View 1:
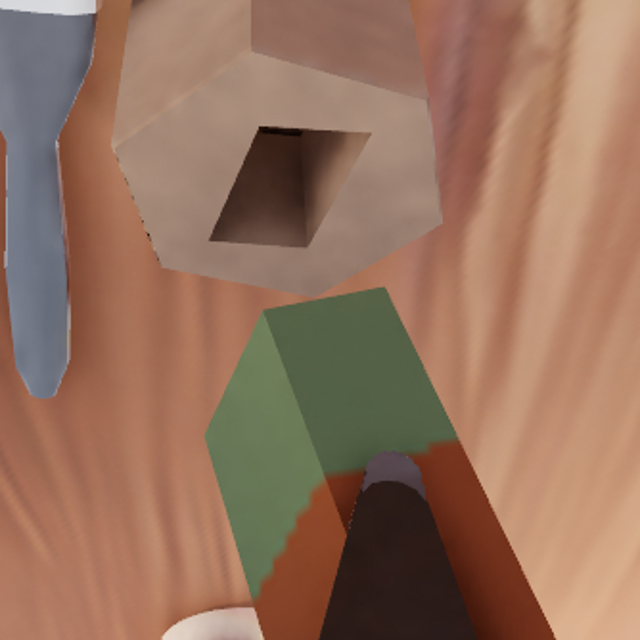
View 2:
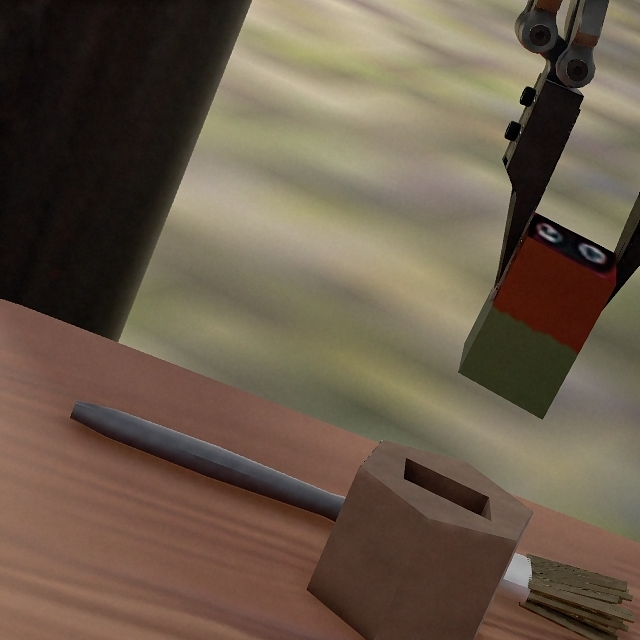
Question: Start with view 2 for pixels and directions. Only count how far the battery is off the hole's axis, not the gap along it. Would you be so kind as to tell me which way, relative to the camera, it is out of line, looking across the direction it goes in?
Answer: Away from the camera
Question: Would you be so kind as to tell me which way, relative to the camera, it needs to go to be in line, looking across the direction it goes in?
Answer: Toward the camera
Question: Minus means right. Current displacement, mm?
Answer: -1.7 mm
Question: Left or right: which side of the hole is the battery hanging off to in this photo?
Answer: right
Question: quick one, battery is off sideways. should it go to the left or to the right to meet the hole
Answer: to the left
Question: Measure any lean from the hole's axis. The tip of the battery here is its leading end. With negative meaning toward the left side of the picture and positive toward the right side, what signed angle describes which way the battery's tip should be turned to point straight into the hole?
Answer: +3°
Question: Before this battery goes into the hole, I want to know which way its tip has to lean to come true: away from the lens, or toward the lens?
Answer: Toward the lens
